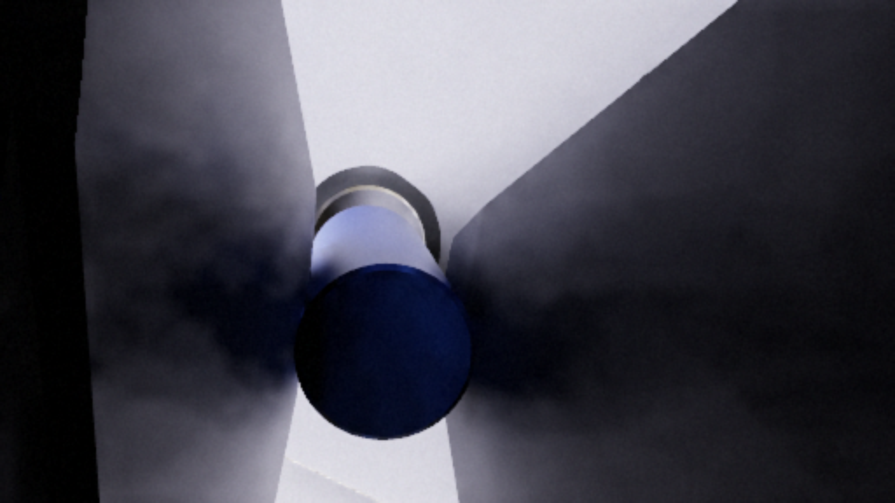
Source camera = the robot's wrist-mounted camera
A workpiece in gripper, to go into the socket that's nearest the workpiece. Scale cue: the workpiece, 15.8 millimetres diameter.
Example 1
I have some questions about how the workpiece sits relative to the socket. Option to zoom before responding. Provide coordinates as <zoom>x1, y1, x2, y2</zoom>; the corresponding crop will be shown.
<zoom>170, 80, 490, 400</zoom>
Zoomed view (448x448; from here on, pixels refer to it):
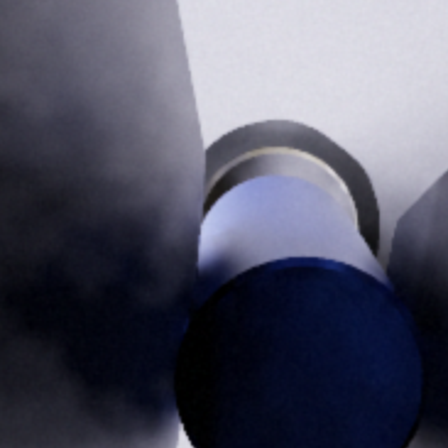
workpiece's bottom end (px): (277, 254)
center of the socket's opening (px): (275, 228)
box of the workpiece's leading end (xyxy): [196, 174, 357, 332]
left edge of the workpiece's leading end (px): (196, 255)
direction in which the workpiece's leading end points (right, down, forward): [-0.12, -0.15, 0.98]
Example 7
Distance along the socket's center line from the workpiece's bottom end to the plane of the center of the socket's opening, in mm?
Unclear when looking along the axis: about 0 to 11 mm. A look from the side would help.
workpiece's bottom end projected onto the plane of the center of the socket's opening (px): (279, 255)
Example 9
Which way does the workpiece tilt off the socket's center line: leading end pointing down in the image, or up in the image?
up
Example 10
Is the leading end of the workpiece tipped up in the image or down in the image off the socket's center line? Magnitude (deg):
10° up
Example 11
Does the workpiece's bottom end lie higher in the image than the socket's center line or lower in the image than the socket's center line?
lower
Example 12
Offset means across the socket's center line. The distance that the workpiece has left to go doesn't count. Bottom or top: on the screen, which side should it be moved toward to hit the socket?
top
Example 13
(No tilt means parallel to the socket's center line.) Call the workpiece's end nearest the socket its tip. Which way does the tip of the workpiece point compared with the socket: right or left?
Left
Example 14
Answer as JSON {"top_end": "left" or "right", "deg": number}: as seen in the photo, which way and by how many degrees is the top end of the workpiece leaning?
{"top_end": "right", "deg": 3}
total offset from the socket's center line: 2.8 mm
